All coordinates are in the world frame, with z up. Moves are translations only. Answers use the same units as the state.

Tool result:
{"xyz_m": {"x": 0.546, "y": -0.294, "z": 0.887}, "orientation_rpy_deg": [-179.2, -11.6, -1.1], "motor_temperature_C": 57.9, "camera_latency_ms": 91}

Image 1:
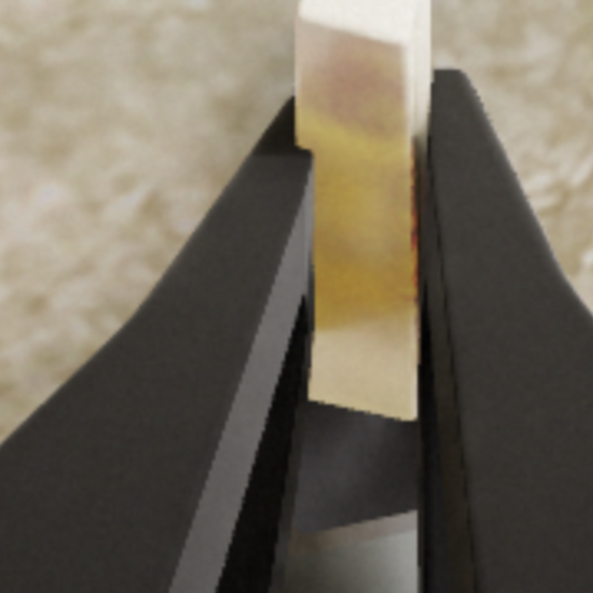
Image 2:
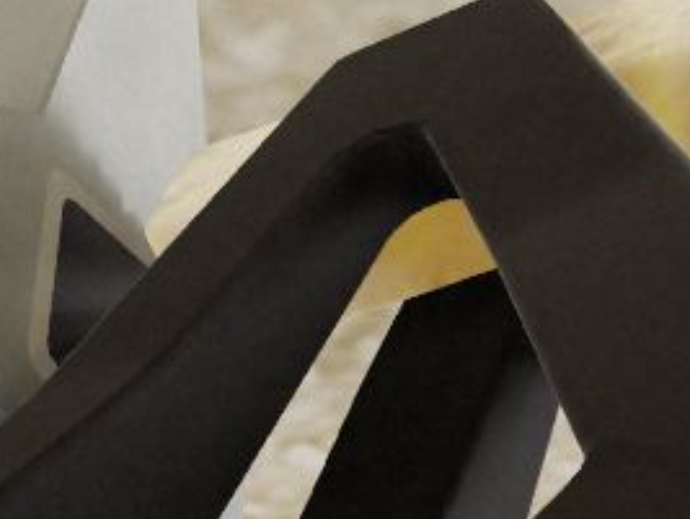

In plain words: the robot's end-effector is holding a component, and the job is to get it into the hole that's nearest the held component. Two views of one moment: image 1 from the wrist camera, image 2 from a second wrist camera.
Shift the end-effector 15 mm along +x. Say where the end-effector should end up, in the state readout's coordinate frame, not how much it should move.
{"x": 0.561, "y": -0.294, "z": 0.887}
